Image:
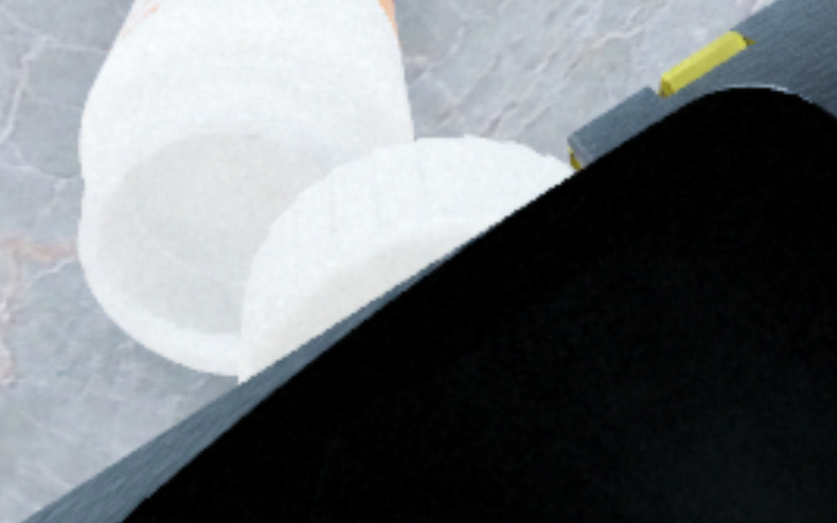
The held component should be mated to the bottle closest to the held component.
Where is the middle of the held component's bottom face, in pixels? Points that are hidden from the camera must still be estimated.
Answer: (444, 314)
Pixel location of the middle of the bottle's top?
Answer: (238, 259)
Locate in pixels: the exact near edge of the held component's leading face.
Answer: (452, 135)
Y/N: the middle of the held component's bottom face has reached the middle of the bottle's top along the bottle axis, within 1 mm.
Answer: No
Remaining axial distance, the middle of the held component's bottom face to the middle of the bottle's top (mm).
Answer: 12.7 mm
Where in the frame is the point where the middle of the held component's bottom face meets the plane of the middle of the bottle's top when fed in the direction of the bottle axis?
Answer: (432, 249)
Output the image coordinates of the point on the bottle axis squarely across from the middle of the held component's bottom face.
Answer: (230, 326)
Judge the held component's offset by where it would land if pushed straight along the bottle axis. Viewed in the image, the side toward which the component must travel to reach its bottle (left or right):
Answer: Left
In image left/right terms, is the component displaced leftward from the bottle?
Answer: No
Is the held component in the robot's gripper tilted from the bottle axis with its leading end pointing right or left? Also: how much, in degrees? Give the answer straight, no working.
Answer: Left, 1°
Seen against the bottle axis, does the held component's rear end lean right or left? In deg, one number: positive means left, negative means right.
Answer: -1
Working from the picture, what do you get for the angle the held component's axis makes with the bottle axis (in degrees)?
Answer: 1°
